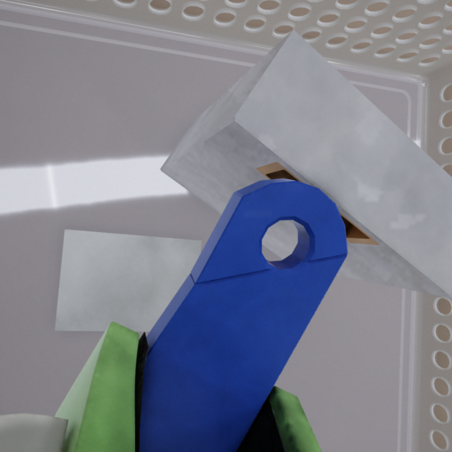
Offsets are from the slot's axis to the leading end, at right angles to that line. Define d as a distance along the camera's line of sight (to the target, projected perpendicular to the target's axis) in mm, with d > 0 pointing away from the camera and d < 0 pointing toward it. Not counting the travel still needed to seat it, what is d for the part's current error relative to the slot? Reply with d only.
-17.9
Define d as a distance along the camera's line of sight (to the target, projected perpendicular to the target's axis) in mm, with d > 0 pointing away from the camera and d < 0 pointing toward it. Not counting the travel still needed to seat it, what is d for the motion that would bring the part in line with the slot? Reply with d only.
17.9
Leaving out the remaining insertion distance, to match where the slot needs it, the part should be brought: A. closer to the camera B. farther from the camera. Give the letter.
B
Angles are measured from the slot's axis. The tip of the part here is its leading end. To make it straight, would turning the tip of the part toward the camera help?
No
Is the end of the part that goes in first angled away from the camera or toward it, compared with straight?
toward
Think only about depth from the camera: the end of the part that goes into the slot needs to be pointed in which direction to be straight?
Away from the camera
